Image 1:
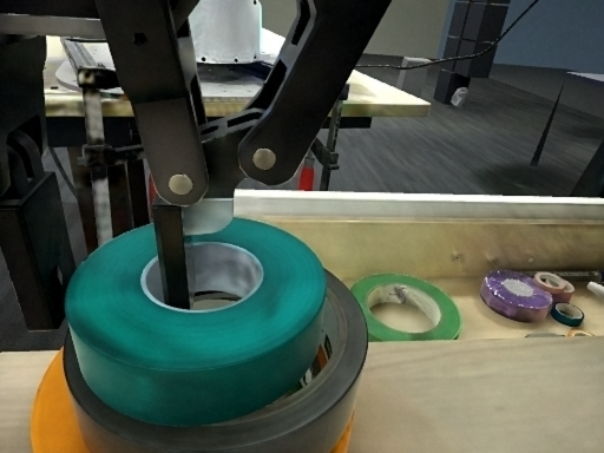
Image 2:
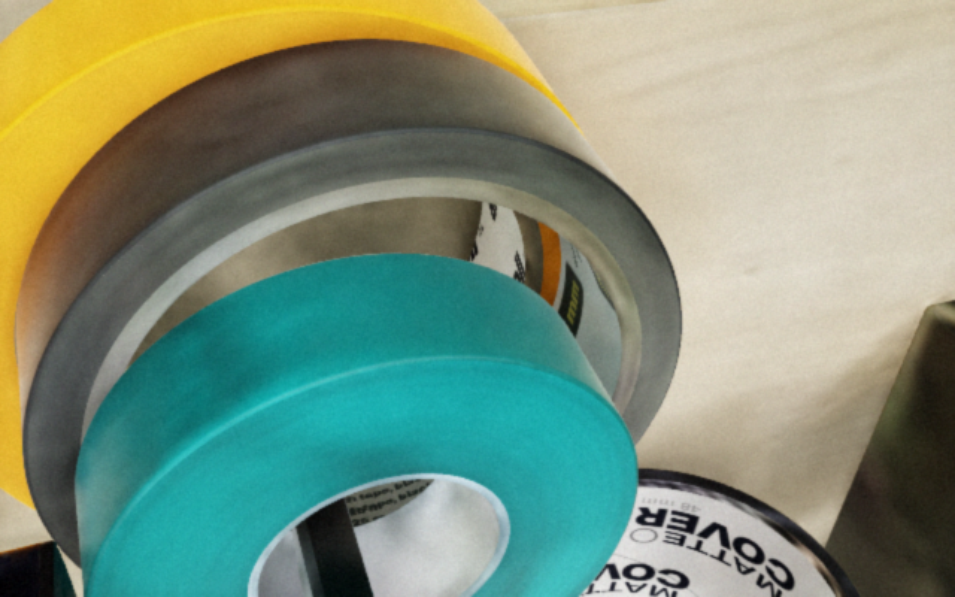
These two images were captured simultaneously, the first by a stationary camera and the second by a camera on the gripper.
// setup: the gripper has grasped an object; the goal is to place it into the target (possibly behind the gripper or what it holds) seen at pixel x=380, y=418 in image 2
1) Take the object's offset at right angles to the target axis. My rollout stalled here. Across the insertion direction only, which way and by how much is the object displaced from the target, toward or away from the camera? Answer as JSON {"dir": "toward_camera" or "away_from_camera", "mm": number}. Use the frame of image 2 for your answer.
{"dir": "away_from_camera", "mm": 3.5}
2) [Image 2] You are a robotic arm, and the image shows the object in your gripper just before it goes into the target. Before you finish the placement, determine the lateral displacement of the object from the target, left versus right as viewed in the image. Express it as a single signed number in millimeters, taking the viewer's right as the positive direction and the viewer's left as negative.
-6.2 mm
